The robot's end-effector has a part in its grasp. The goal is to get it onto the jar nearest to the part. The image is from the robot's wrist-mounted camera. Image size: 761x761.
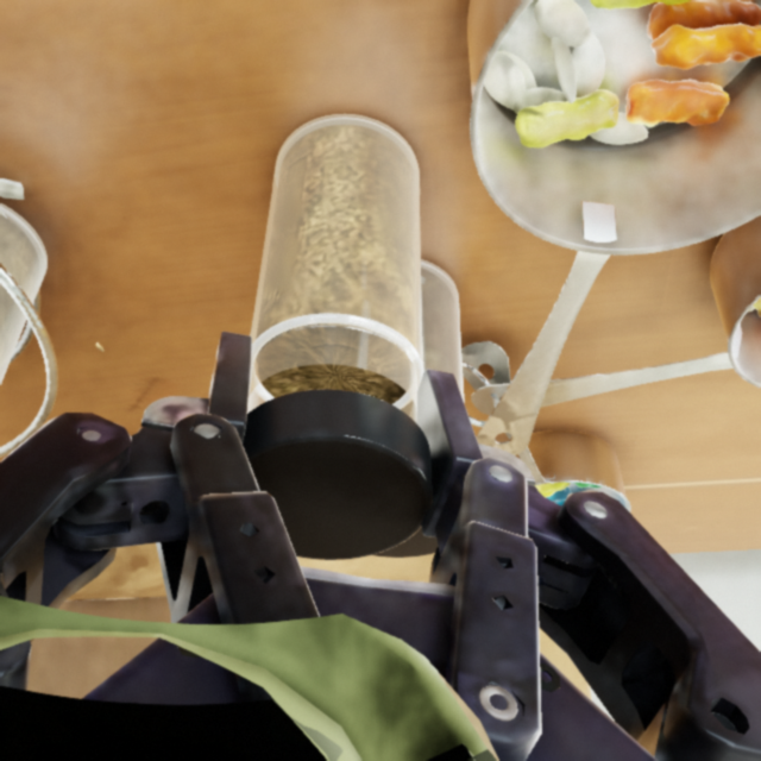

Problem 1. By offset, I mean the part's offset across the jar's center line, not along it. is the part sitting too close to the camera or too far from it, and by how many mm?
too close to the camera, 2.0 mm

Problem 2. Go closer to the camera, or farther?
Farther.
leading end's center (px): (329, 458)

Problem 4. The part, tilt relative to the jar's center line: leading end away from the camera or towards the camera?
away

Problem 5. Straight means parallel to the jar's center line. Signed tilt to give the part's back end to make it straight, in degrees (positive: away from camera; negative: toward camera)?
+8°
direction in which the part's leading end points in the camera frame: [0.00, -0.71, 0.70]
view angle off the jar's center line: 54°

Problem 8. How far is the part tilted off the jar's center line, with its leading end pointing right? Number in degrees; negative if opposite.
-1
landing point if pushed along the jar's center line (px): (335, 374)
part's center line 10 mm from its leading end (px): (327, 494)
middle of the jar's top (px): (334, 379)
